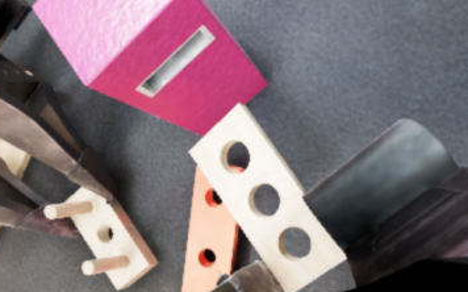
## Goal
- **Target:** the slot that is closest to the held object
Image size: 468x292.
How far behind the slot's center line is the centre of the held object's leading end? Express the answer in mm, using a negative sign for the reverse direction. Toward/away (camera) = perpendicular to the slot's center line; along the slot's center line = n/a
-3.2

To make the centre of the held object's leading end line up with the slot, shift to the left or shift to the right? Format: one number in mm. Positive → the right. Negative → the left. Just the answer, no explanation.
1.7

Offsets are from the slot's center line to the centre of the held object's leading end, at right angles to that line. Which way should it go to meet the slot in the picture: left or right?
Right

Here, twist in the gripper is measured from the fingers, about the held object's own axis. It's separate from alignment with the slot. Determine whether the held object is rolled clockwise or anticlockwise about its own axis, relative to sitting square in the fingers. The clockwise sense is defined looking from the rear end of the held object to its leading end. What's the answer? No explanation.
anticlockwise

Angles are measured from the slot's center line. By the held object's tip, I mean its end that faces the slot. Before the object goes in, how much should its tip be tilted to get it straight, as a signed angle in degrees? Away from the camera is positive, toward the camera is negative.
+2.3°

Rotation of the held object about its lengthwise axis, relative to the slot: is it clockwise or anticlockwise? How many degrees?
8.4° anticlockwise

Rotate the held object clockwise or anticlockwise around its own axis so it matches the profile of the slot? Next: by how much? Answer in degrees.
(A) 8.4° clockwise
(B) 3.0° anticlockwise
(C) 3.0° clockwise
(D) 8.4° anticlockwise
A

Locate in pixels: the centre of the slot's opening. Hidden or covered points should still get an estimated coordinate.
[175, 63]

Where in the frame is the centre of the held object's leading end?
[216, 128]

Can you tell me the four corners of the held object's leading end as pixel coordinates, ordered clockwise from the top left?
[188, 151], [238, 102], [245, 104], [195, 151]

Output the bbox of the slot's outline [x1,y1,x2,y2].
[140, 30, 210, 93]

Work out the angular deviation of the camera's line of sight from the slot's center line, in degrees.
53.9

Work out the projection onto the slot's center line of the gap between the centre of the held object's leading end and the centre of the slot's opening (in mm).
33.9

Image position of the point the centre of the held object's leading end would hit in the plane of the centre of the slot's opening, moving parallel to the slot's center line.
[168, 61]
